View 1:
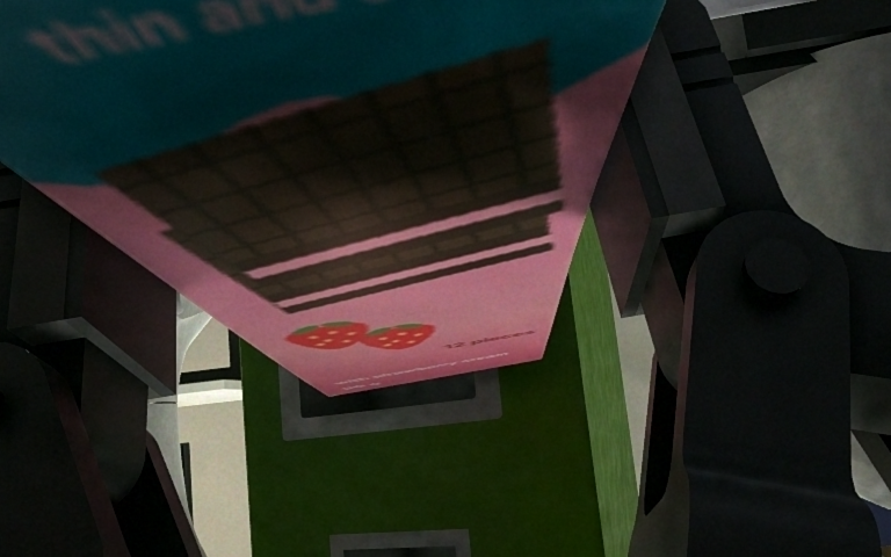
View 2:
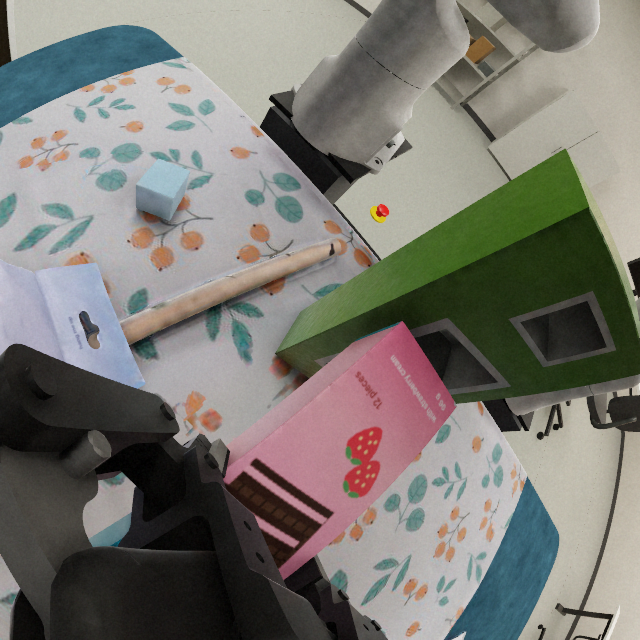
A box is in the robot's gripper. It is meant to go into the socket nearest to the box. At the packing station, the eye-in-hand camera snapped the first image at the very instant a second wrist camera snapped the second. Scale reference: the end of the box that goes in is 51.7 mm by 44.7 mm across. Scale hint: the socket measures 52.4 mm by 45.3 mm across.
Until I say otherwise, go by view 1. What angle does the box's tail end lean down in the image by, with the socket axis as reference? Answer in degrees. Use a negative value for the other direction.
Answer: -12
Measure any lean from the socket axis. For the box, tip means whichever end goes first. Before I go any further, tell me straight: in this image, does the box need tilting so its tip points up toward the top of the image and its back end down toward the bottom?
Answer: Yes
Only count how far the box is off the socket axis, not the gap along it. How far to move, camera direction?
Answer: 18 mm away from the camera.
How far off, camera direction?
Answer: 18 mm too close to the camera.
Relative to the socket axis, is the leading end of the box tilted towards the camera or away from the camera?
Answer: Away
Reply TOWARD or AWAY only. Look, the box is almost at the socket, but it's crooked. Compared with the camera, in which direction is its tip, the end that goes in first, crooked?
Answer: AWAY
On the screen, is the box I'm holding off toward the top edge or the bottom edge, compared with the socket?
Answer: top
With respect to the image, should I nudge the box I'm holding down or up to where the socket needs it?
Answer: down
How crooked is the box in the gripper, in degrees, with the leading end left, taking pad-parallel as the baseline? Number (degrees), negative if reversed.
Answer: 0
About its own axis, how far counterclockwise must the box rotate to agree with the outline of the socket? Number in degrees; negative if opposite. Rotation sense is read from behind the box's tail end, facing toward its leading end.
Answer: -5
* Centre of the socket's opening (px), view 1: (377, 323)
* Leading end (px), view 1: (421, 288)
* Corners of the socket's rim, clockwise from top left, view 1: (290, 257), (459, 223), (478, 399), (301, 418)
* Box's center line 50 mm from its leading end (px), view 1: (399, 216)
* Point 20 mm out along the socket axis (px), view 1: (339, 318)
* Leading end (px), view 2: (405, 369)
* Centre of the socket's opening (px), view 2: (442, 364)
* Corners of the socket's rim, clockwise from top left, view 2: (386, 346), (446, 327), (498, 382), (439, 390)
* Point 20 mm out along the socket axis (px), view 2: (433, 395)
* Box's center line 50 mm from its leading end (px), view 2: (337, 433)
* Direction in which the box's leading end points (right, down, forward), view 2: [0.73, -0.52, 0.44]
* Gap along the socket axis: 16 mm
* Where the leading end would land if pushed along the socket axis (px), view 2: (413, 345)
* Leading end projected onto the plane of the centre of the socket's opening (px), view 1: (447, 294)
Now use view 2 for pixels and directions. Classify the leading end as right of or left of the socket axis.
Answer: Left
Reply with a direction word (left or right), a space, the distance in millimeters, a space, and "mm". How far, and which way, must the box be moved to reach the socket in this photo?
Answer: right 19 mm
